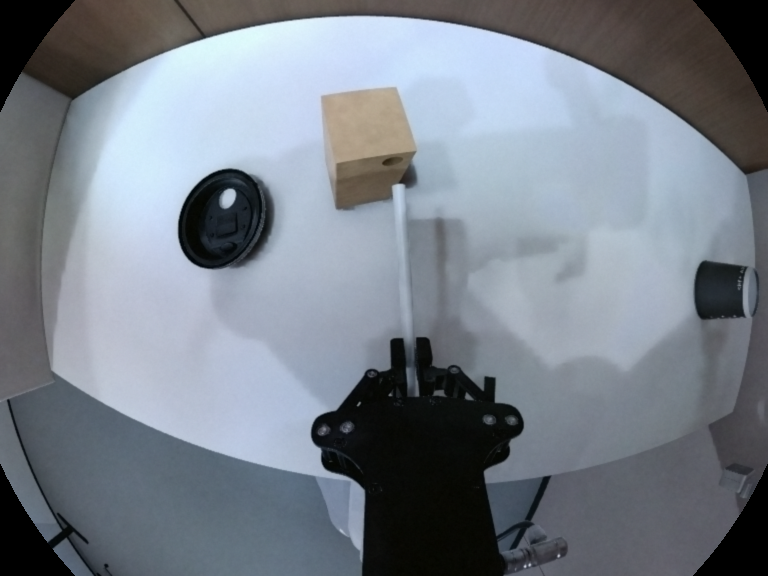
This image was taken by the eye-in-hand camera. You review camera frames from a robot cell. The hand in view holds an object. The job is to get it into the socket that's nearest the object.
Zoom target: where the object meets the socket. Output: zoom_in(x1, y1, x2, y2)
zoom_in(340, 130, 440, 230)
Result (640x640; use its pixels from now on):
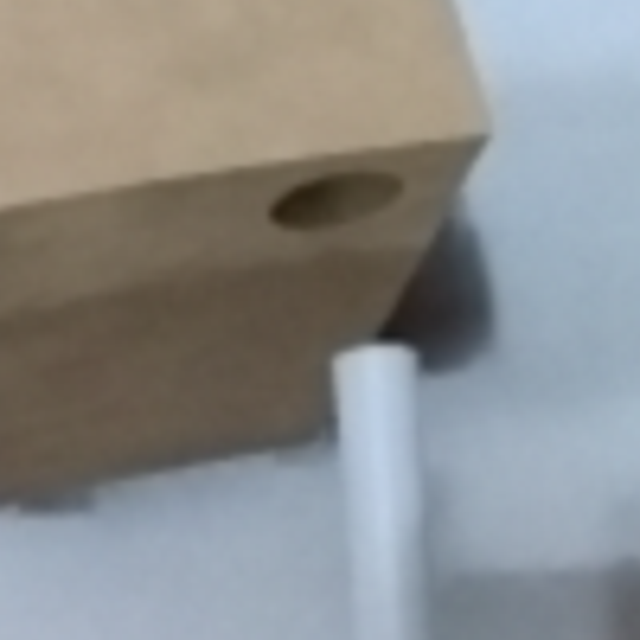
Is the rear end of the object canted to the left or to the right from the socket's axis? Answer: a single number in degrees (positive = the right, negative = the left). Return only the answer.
-11
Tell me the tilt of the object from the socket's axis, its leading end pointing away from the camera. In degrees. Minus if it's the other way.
-3
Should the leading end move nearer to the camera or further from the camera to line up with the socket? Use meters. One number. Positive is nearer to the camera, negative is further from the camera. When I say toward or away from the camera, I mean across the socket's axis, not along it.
0.0065
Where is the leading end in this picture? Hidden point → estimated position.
(375, 356)
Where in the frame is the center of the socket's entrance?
(336, 200)
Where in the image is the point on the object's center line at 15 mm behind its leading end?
(386, 517)
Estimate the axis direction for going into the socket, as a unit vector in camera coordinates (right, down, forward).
[-0.23, -0.97, -0.02]
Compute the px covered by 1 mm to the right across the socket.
11.2
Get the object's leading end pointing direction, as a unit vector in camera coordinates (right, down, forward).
[-0.06, -0.99, -0.10]
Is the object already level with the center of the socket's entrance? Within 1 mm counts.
No
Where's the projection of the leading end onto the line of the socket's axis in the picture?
(373, 335)
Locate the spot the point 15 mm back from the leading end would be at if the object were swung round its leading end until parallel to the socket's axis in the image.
(416, 510)
